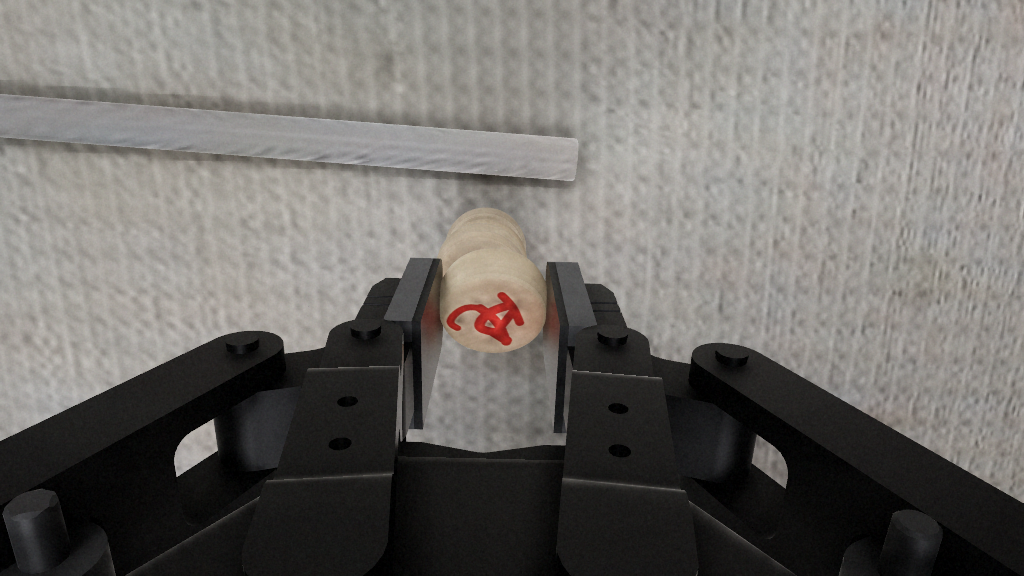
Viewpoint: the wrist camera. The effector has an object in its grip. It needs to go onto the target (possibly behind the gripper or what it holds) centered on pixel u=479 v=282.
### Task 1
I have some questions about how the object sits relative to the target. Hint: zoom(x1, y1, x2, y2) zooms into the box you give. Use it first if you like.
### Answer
zoom(390, 170, 620, 400)
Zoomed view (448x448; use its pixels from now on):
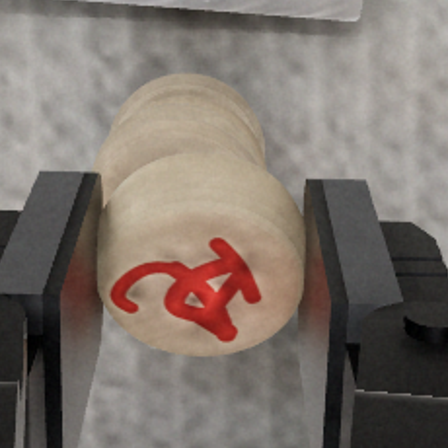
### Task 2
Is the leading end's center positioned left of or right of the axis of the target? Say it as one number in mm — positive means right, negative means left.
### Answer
3.6
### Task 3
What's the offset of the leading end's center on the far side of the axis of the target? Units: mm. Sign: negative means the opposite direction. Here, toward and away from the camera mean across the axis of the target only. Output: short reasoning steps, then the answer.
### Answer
Leading end at (202, 225), target at (174, 220)
Gap along the axis ≈ 19.3 mm
Pushed straight on, it lands at (207, 185)
Its miss has a component of 39.1 px towards the camera
Scale that way ≈ 7.25 px/mm
Offset = 39.1 / 7.25 = 5.4 mm
So: -5.4
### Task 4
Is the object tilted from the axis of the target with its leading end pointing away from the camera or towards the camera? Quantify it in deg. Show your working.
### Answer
Leading end at (202, 225)
10 mm back along its center line: (200, 282)
If it were straight, that would be at (199, 249)
The difference has a component of 34.7 px away from the camera
At about 8.45 px/mm, that's 34.7 / 8.45 = 4.1 mm
Its back end leans asin(4.1 / 10) = 24° that way, so its leading end points towards the camera
So: 24 degrees towards
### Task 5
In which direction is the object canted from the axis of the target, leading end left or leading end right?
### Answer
Left
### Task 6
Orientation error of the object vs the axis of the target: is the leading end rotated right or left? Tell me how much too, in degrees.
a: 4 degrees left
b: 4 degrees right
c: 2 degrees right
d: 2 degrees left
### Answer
a
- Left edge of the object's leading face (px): (103, 213)
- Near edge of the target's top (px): (188, 134)
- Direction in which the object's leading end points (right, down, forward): [0.01, -0.65, 0.76]
